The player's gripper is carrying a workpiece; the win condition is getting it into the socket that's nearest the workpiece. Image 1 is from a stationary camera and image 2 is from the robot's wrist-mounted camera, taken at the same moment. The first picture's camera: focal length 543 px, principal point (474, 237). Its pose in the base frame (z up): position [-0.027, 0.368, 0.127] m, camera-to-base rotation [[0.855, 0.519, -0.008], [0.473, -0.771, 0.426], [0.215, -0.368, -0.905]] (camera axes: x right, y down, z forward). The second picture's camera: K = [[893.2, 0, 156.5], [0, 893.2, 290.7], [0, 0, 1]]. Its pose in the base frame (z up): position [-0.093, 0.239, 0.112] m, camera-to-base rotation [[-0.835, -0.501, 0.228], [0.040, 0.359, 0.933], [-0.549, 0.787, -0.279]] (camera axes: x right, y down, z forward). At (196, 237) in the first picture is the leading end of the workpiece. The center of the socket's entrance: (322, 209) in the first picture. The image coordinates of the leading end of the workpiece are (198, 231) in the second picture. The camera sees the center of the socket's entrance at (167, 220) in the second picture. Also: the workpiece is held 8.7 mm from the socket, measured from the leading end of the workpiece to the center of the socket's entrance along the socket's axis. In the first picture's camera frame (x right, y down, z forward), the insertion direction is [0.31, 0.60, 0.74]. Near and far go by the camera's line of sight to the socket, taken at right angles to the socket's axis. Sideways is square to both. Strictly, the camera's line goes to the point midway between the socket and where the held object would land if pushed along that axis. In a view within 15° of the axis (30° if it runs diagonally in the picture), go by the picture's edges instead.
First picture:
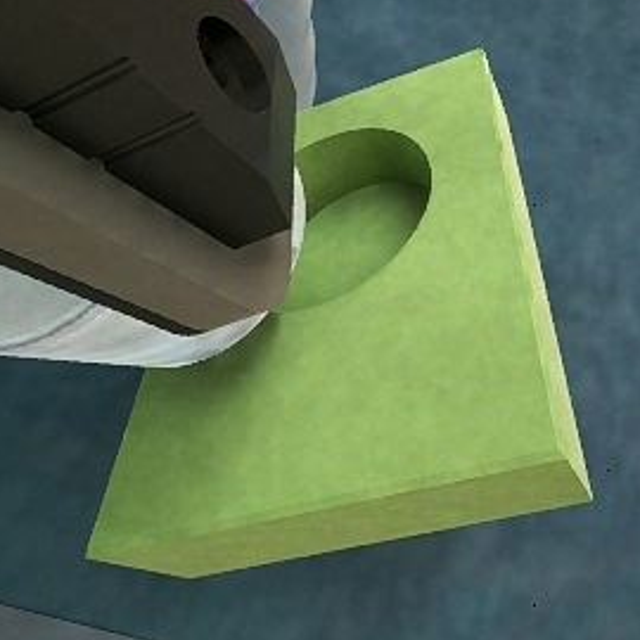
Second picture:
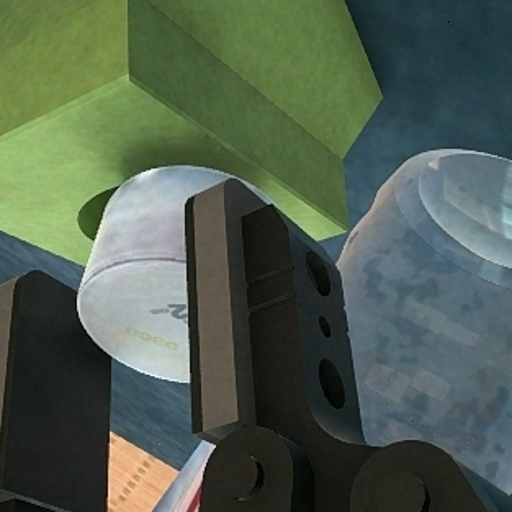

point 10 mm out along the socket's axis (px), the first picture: (283, 161)
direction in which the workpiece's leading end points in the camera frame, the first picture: [0.26, 0.28, 0.92]
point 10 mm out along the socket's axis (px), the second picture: (168, 269)
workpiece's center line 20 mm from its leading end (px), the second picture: (176, 322)
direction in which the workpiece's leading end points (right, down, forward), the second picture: [0.20, -0.77, 0.61]
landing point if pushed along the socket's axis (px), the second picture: (196, 186)
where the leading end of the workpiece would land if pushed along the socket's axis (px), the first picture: (238, 274)
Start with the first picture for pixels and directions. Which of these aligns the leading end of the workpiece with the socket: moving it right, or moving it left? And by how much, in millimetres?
right, 14.7 mm
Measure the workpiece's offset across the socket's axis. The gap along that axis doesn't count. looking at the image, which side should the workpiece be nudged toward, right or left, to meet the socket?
right
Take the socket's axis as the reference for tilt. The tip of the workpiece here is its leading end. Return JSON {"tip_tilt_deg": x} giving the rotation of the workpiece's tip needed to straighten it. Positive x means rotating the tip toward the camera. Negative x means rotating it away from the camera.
{"tip_tilt_deg": 17.2}
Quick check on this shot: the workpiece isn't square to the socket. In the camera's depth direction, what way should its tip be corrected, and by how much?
Toward the camera, 17.2°
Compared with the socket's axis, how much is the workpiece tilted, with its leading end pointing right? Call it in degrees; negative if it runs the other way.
12.8
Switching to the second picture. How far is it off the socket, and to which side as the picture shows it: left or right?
5.6 mm to the right
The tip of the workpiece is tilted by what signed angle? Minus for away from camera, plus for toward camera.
-17.7°
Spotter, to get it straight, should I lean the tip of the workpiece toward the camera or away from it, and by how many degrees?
Toward the camera, 17.7°
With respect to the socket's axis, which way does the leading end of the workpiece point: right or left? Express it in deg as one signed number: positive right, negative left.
12.0
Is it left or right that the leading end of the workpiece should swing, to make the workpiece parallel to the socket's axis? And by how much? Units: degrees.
left, 12.0°
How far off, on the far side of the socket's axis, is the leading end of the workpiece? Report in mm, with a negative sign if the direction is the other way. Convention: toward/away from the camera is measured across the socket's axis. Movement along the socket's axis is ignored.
-13.6
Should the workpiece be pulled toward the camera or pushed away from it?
pushed
